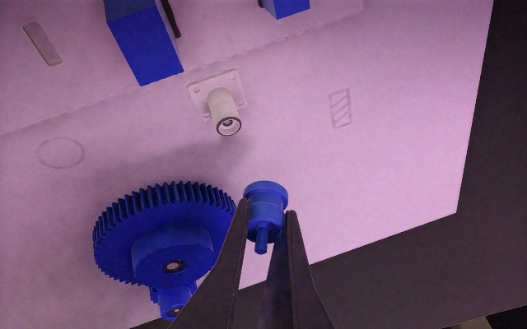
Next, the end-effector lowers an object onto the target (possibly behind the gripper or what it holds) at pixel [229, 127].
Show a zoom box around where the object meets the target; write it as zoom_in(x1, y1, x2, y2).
zoom_in(150, 70, 340, 260)
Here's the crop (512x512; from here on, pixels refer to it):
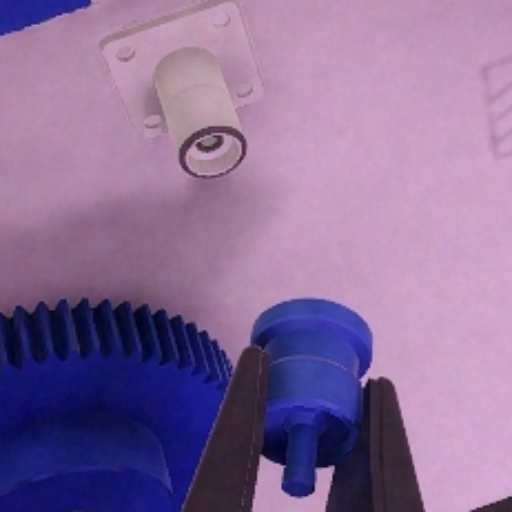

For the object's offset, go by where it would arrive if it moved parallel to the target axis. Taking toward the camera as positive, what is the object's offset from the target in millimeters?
-17.3 mm

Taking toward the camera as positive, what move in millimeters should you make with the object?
17.3 mm

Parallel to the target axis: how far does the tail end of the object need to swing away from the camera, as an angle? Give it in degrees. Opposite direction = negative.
7

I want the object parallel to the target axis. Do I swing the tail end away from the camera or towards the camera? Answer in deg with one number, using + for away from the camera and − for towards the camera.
7

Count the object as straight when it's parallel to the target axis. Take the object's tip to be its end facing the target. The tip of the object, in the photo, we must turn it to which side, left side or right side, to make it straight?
left

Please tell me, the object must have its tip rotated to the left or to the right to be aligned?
To the left.

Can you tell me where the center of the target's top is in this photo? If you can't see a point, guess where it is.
[214, 154]

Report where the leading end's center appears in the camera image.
[312, 335]

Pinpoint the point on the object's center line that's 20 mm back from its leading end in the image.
[300, 472]

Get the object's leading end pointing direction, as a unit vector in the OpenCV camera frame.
[0.07, -0.72, 0.69]

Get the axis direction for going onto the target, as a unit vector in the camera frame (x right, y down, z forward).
[-0.27, -0.73, 0.63]

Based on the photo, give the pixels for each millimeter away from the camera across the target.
5.8

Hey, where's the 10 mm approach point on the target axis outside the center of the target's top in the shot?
[234, 214]

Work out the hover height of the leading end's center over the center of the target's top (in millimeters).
17.3 mm

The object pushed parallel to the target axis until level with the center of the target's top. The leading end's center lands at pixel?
[275, 232]

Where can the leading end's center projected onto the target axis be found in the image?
[249, 261]

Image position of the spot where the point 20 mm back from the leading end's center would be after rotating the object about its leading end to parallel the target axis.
[361, 472]

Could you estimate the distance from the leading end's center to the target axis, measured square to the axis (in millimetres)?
17.8 mm
